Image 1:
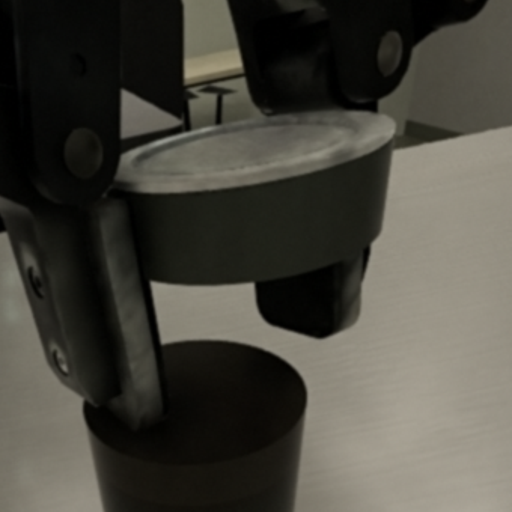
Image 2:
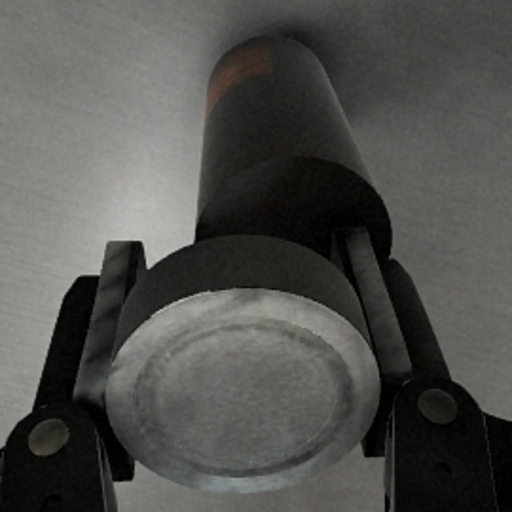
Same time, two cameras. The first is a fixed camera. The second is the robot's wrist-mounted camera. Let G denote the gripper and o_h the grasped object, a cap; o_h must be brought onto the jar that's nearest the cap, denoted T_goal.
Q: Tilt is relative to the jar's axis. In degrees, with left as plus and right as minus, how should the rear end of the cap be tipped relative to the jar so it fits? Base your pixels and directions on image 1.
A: -2°
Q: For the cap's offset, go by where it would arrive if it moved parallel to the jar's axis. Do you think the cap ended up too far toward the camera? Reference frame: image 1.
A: No
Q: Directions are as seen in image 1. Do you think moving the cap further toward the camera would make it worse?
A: No
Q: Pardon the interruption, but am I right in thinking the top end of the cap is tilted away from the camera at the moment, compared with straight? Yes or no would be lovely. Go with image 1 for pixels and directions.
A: Yes
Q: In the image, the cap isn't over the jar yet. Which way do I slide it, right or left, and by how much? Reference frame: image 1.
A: Left, 8.8 mm
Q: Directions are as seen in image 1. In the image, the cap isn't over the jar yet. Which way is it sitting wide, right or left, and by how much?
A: Right, 8.8 mm
